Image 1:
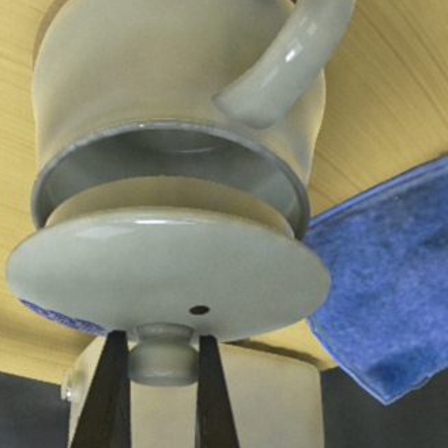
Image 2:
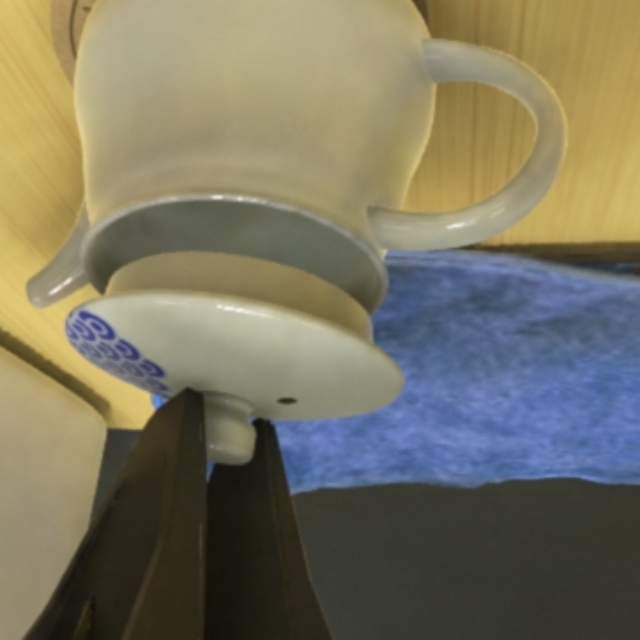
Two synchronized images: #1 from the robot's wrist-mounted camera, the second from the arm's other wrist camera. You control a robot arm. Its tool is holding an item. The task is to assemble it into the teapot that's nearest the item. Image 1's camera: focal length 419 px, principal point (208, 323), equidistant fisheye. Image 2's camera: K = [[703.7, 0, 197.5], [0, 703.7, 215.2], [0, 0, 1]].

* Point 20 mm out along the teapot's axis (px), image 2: (220, 377)
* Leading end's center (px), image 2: (238, 310)
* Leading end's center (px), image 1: (169, 247)
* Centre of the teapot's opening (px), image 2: (231, 284)
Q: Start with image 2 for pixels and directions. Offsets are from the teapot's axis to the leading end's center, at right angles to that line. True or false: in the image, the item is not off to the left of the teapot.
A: True
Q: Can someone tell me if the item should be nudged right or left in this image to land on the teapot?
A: It should be nudged left.
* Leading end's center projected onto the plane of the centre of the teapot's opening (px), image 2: (241, 280)
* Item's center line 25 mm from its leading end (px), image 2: (216, 439)
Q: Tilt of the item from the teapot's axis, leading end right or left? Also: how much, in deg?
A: Right, 3 deg
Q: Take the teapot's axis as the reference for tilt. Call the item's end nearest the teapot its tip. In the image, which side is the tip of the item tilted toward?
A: Right
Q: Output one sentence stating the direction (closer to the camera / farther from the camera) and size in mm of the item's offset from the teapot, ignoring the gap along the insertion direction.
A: The item is 2.1 mm closer to the camera.
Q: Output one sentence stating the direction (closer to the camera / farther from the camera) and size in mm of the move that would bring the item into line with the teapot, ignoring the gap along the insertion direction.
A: Move it 2.1 mm farther from the camera.
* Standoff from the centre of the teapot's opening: 0.0066 m
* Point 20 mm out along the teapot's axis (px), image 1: (164, 312)
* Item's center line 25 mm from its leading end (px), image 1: (164, 367)
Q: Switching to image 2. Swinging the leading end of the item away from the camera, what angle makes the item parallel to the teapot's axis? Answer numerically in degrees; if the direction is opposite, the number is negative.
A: +4
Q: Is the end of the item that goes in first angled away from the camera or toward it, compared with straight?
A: toward
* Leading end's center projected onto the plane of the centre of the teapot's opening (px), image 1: (170, 222)
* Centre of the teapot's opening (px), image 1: (168, 229)
